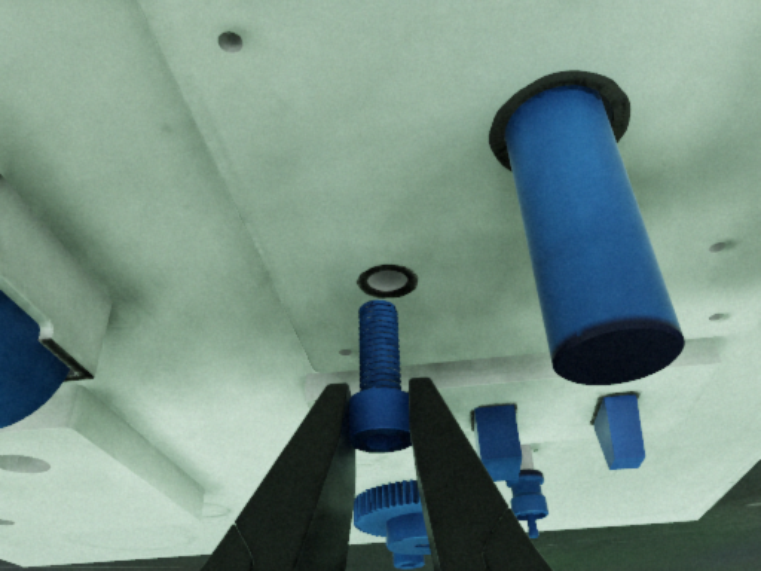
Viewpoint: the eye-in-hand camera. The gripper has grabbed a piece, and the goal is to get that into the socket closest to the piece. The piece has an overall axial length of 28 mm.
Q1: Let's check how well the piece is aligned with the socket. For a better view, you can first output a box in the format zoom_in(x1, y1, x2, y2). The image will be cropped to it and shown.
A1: zoom_in(290, 240, 510, 460)
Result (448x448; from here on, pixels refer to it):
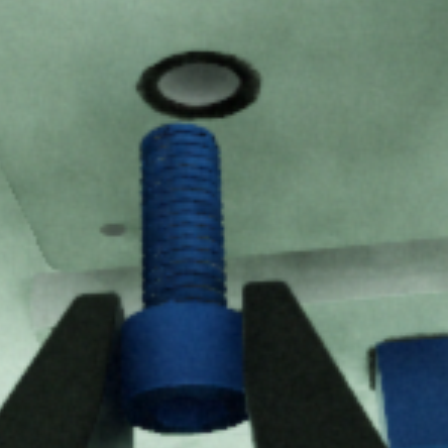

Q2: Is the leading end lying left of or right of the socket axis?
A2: Left

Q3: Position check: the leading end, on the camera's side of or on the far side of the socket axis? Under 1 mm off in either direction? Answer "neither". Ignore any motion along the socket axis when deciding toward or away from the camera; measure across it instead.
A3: Camera's side

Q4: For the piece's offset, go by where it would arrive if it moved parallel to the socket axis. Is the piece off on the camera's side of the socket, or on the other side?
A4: the camera's side

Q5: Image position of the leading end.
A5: (179, 144)

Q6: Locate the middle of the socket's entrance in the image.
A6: (199, 87)

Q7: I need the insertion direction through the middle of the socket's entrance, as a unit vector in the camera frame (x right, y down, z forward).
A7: [-0.04, -0.82, 0.57]

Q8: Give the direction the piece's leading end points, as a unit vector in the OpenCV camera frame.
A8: [-0.03, -0.82, 0.57]

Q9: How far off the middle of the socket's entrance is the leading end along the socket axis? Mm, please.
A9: 8 mm

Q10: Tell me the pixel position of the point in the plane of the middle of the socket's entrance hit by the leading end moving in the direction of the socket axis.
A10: (177, 78)

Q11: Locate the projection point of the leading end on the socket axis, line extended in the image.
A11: (202, 152)

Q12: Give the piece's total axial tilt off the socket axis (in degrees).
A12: 0.3°
